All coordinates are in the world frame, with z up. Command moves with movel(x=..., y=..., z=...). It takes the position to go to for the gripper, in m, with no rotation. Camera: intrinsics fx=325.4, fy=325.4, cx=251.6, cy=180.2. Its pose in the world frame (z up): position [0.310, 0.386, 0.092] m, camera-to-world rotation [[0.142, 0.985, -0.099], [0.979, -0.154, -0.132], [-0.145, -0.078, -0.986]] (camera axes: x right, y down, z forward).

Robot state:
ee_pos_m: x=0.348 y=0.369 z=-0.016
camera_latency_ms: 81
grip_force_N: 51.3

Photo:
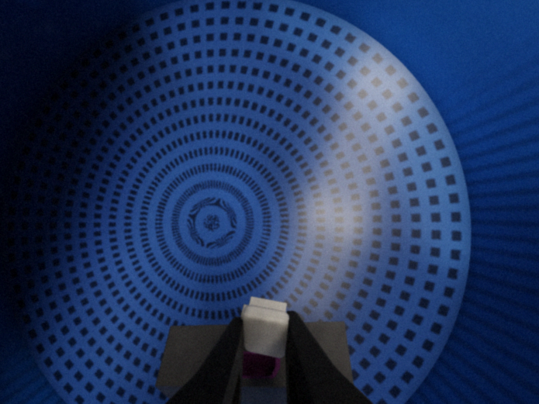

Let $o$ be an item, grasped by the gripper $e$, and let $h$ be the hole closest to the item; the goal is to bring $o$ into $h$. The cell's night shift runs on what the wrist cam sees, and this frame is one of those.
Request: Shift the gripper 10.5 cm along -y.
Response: movel(x=0.348, y=0.264, z=-0.016)
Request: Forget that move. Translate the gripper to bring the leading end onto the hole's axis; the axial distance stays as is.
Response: movel(x=0.346, y=0.360, z=-0.018)
